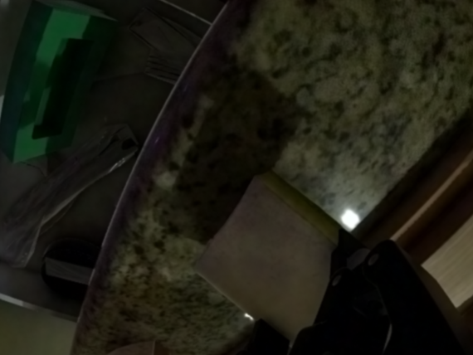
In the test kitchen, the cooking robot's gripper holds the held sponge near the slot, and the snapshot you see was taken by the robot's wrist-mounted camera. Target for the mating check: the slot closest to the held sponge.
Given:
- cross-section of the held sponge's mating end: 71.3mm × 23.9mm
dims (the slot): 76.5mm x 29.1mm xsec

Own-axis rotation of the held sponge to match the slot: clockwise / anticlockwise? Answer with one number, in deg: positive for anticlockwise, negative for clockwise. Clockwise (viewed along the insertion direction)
-4
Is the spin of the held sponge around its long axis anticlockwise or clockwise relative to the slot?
Anticlockwise
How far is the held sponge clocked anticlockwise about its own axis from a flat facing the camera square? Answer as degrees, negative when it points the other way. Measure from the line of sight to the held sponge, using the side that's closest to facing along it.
34
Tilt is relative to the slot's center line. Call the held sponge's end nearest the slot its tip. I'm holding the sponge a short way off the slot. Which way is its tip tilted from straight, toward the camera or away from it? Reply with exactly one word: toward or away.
away
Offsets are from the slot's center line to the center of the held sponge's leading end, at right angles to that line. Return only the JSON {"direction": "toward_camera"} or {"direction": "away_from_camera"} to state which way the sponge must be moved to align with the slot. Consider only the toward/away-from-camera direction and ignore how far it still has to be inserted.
{"direction": "toward_camera"}
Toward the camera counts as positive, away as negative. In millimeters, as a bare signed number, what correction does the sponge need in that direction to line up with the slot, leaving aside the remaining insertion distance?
5
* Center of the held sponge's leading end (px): (227, 221)
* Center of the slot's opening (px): (59, 90)
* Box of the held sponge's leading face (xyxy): [191, 166, 269, 269]
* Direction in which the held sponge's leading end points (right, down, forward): [-0.77, -0.63, 0.09]
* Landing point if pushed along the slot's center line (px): (64, 91)
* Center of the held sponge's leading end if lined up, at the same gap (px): (224, 223)
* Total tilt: 4°
